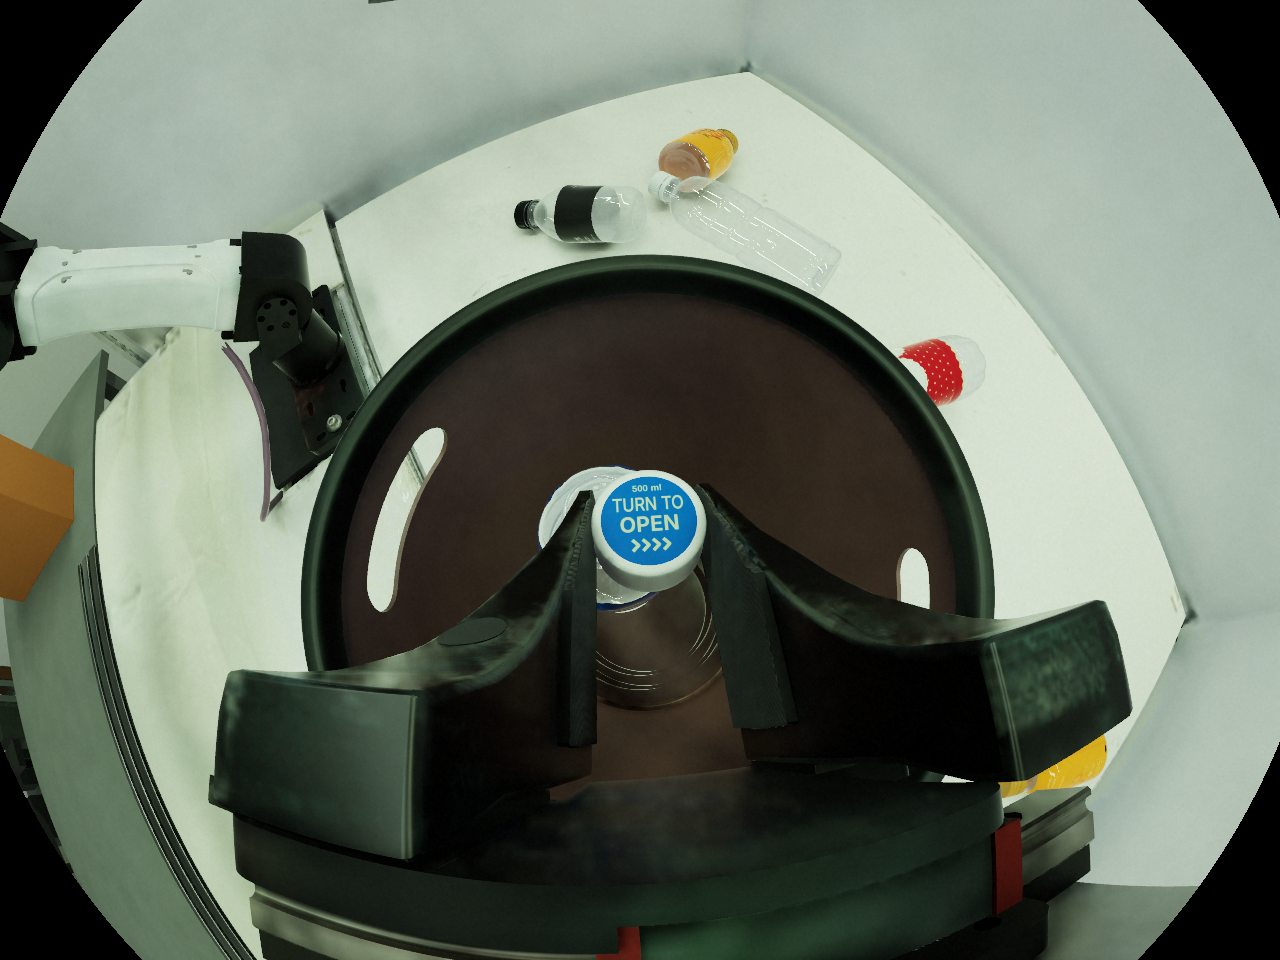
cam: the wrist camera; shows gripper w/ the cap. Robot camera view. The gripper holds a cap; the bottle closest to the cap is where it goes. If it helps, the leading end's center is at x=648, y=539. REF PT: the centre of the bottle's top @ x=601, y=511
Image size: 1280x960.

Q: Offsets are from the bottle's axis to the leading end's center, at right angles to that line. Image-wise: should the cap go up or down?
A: Up
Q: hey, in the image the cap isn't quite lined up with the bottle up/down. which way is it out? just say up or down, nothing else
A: down
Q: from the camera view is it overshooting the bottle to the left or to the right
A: to the right
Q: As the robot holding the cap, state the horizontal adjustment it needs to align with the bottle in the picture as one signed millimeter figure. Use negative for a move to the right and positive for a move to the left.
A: +14 mm
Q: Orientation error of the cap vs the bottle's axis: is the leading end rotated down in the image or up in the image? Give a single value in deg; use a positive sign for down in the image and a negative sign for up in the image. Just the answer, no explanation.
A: 11
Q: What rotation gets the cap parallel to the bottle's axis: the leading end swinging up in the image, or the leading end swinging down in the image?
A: Up
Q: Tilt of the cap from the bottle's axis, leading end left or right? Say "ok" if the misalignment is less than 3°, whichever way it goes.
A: ok
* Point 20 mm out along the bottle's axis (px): x=597, y=495
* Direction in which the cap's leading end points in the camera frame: [0.01, 0.46, 0.89]
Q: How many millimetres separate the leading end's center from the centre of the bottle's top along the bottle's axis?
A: Can't tell exactly when looking along the axis: roughly 7 to 23 mm. A look from the side would help.
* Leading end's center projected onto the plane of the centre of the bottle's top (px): x=647, y=547
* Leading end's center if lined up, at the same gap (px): x=598, y=499
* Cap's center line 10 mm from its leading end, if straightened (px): x=649, y=533
